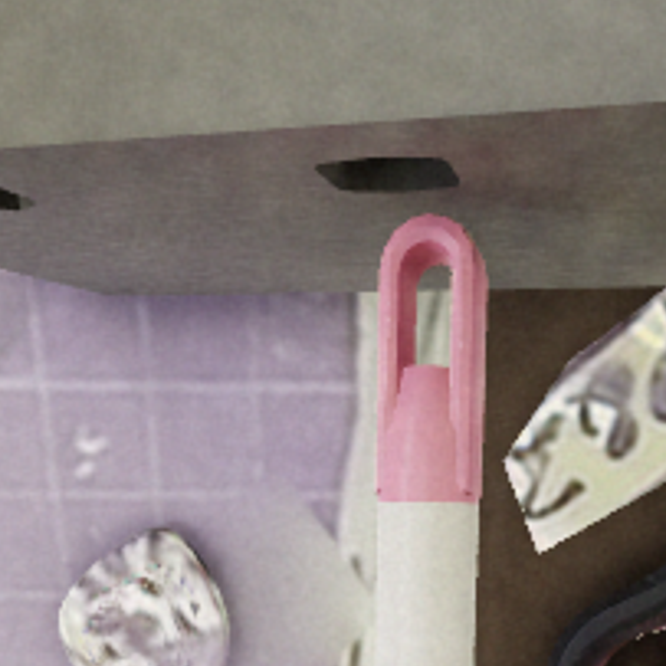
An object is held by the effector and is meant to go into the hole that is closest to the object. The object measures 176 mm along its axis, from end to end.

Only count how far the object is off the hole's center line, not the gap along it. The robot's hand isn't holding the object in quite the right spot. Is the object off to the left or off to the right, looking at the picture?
It's off to the right.
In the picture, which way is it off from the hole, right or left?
right
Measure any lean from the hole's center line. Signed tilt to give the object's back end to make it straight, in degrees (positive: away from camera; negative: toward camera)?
+7°
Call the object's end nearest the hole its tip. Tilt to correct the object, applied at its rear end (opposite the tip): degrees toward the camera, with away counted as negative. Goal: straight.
-7°
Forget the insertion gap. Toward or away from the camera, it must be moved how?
Toward the camera
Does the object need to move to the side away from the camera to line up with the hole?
No
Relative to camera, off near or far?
Far
